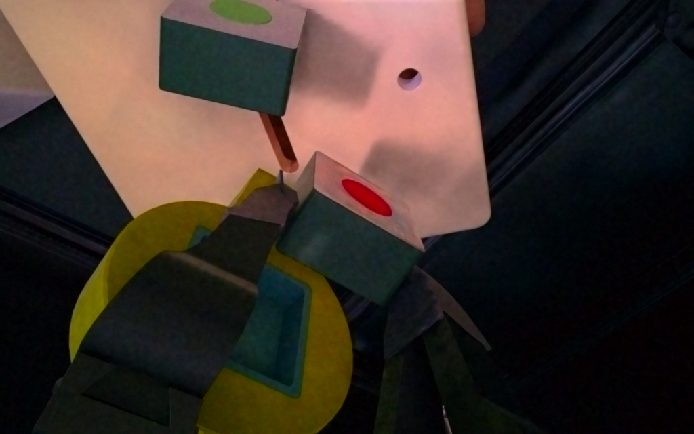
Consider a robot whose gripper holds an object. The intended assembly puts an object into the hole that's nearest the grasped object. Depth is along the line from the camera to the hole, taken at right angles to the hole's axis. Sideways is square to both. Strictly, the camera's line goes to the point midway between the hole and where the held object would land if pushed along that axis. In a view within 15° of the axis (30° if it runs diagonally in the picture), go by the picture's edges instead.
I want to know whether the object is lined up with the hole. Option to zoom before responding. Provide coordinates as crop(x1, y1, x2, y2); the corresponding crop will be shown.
crop(110, 60, 460, 410)
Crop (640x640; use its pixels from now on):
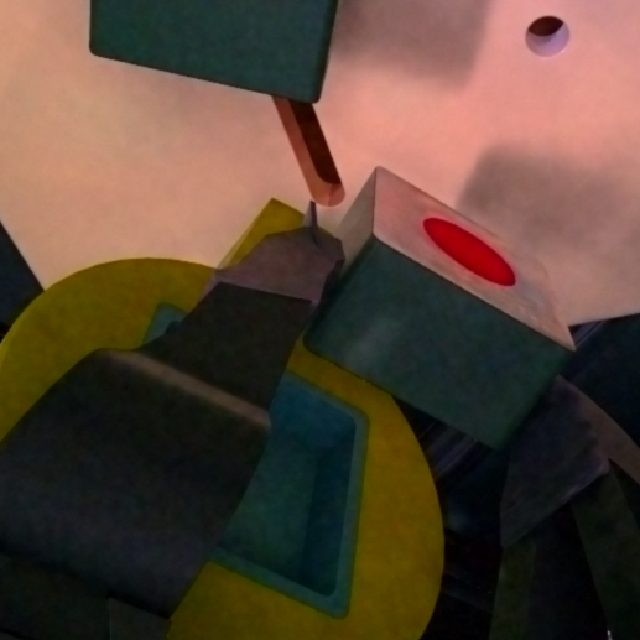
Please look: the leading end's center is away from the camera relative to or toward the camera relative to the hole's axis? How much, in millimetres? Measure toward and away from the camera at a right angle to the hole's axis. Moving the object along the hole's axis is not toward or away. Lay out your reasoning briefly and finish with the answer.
Leading end at [401, 349], hole at [248, 450]
Gap along the axis ≈ 20.8 mm
Pushed straight in, it lands at [334, 415]
Its miss has a component of 85.3 px away from the camera
Scale that way ≈ 3.9 px/mm
Offset = 85.3 / 3.9 = 21.9 mm
So: Away, 21.9 mm
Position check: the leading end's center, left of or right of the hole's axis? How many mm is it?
Right, 6.3 mm
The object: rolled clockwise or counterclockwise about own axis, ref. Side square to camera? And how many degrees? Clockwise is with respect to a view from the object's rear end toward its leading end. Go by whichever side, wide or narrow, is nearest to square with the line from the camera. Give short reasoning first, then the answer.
Across its leading end, its midline runs from [308, 298] to [490, 397]
Square to the camera, that would run from [314, 288] to [489, 410]
So it's rolled about 16° counterclockwise
So: Counterclockwise, 16°
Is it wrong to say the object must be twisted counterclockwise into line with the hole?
No
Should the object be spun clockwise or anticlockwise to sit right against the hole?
anticlockwise
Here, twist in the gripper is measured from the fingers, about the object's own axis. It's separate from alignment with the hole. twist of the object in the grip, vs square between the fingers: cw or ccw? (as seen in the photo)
cw
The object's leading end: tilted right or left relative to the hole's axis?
Right
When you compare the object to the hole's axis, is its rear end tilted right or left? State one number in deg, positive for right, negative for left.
-10
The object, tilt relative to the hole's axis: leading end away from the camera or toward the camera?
Toward
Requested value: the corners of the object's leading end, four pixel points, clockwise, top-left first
[316, 257], [481, 349], [500, 456], [298, 348]
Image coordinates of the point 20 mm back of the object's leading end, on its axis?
[465, 257]
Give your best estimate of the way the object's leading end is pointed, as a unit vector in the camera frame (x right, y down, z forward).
[-0.54, 0.78, 0.32]
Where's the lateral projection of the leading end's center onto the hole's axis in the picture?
[318, 378]
